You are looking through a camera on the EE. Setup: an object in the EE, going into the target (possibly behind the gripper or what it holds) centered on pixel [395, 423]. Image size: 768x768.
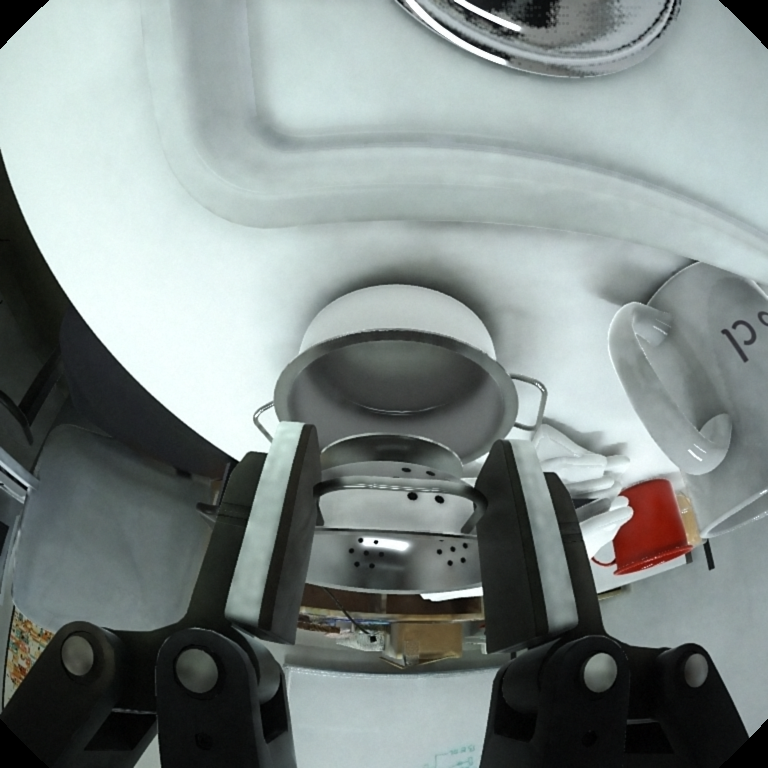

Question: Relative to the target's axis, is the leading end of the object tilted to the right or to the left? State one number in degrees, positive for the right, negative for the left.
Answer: 0
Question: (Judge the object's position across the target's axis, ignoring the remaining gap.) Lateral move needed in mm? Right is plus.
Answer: 1 mm
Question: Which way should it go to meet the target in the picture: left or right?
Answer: Right
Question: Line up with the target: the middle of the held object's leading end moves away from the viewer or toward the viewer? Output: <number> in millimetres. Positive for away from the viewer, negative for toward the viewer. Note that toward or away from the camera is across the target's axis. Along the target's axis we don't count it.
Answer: -5
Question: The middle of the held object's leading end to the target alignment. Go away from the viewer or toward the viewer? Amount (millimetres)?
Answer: Toward, 5 mm
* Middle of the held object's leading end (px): (389, 472)
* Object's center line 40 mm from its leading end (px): (384, 574)
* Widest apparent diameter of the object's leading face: 145 px
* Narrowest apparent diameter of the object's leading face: 67 px
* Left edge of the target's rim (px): (287, 418)
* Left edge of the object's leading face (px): (317, 468)
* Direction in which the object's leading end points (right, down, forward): [0.05, -0.75, 0.66]
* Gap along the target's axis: 20 mm
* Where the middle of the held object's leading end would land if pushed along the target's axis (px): (391, 429)
